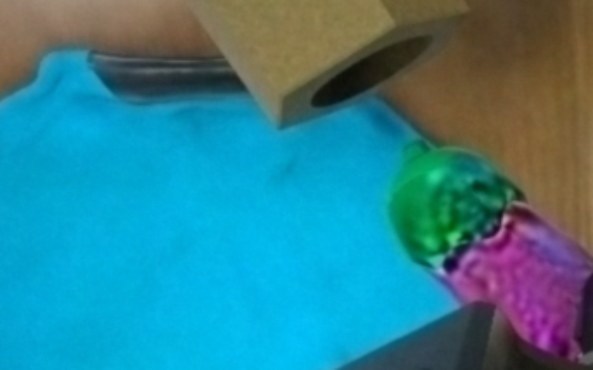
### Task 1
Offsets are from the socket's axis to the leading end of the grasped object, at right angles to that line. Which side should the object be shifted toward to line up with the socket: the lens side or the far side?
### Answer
the far side
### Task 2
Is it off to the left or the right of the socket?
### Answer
left
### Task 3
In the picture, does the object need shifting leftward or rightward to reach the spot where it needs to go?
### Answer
It needs shifting rightward.
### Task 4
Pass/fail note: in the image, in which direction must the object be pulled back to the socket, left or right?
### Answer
Right
